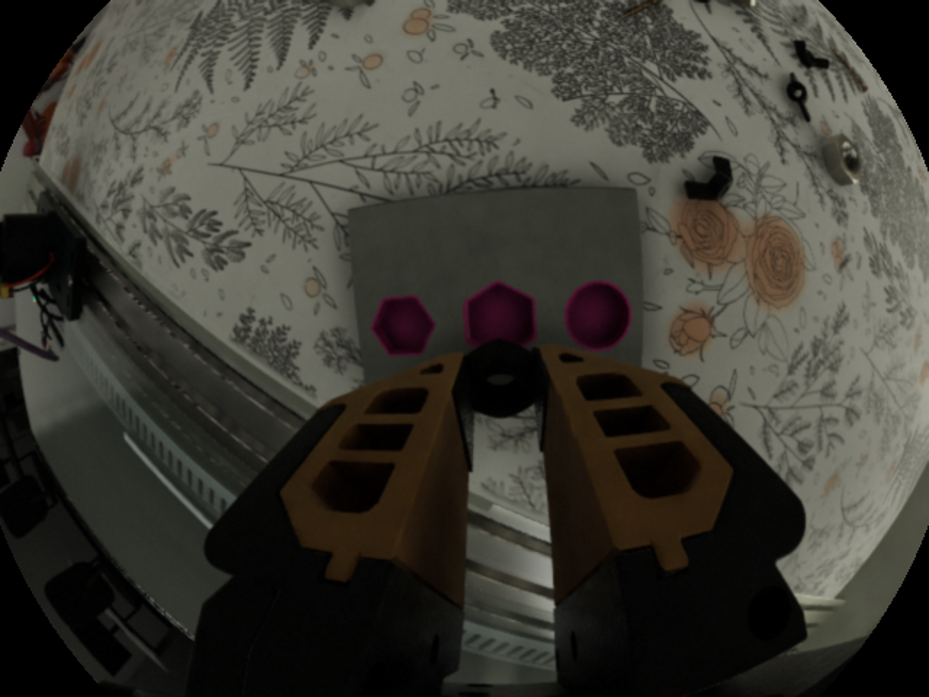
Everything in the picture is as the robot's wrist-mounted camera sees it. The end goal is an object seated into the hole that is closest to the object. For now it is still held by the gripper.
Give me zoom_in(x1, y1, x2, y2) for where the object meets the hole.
zoom_in(370, 210, 630, 470)
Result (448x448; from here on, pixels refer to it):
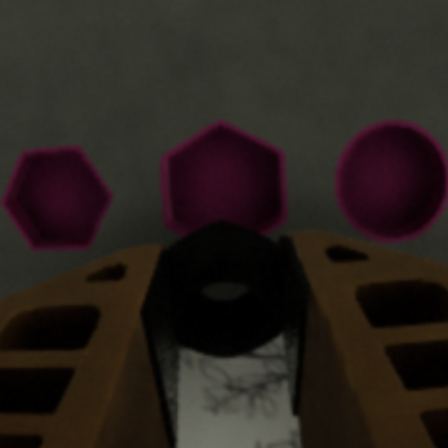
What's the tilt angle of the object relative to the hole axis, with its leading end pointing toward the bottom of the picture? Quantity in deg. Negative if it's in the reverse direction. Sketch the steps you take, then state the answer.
Leading end at [222, 270]
10 mm back along its center line: [224, 312]
If it were straight, that would be at [221, 289]
The difference has a component of 24.5 px toward the bottom of the picture
At about 6.71 px/mm, that's 24.5 / 6.71 = 3.7 mm
Its rear end leans asin(3.7 / 10) = 22° that way, so its leading end points toward the top of the picture
Final answer: -22
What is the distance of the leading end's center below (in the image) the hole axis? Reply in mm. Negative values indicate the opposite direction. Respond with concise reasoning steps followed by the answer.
Leading end at [222, 270], hole at [223, 189]
Gap along the axis ≈ 17.2 mm
Pushed straight in, it lands at [224, 245]
Its miss has a component of 56.0 px toward the bottom of the picture
Scale that way ≈ 5.39 px/mm
Offset = 56.0 / 5.39 = 10.4 mm
Final answer: 10.4
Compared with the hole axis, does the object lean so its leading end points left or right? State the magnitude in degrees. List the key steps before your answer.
Leading end at [222, 270]
10 mm back along its center line: [224, 312]
If it were straight, that would be at [221, 289]
The difference has a component of 4.0 px right
At about 7.07 px/mm, that's 4.0 / 7.07 = 0.6 mm
Its rear end leans asin(0.6 / 10) = 3° that way, so its leading end points left
Final answer: left, 3°
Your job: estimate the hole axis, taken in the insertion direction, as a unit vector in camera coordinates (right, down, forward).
[0.12, -0.21, 0.97]
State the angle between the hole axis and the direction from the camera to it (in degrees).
8°
